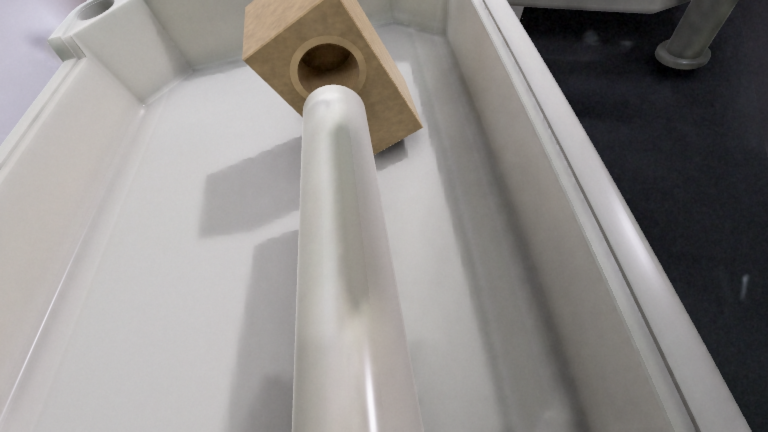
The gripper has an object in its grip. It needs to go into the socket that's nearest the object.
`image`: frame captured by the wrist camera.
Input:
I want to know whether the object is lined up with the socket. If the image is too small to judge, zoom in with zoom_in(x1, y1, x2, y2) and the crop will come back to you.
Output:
zoom_in(140, 0, 480, 340)
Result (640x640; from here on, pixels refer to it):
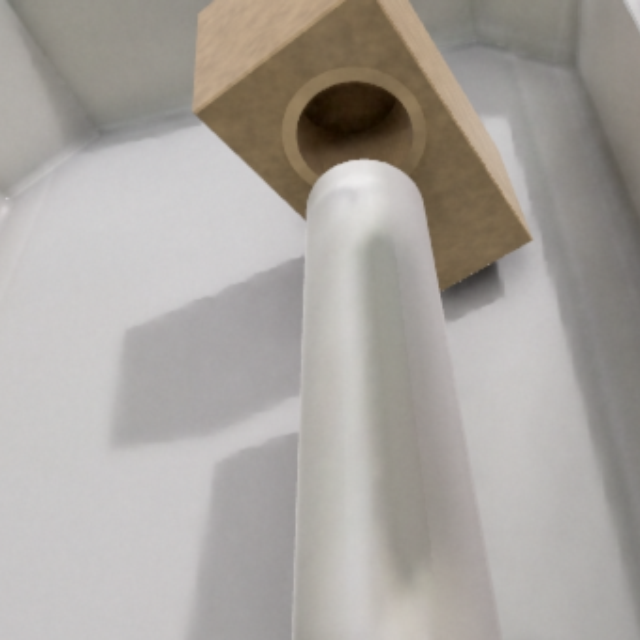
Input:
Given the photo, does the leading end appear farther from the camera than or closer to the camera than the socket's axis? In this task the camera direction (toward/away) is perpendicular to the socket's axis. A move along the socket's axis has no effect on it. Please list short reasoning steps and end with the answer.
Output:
Leading end at (366, 213), socket at (355, 138)
Gap along the axis ≈ 18.9 mm
Pushed straight in, it lands at (357, 163)
Its miss has a component of 25.5 px farther from the camera
Scale that way ≈ 3.76 px/mm
Offset = 25.5 / 3.76 = 6.8 mm
Answer: Farther
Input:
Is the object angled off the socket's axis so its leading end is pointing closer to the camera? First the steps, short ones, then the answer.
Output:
If it were straight, the object would be seen about 39° from end-on
It's seen about 32° from end-on
Its tail end leans 39 - 32 = 7° closer to the camera, so its leading end points farther from the camera
Answer: No
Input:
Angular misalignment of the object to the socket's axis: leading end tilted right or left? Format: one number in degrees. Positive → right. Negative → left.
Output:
3
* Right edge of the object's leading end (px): (424, 206)
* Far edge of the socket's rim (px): (364, 187)
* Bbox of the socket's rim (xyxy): [296, 81, 412, 187]
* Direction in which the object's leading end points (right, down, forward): [-0.13, -0.74, 0.66]
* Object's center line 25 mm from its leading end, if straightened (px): (380, 291)
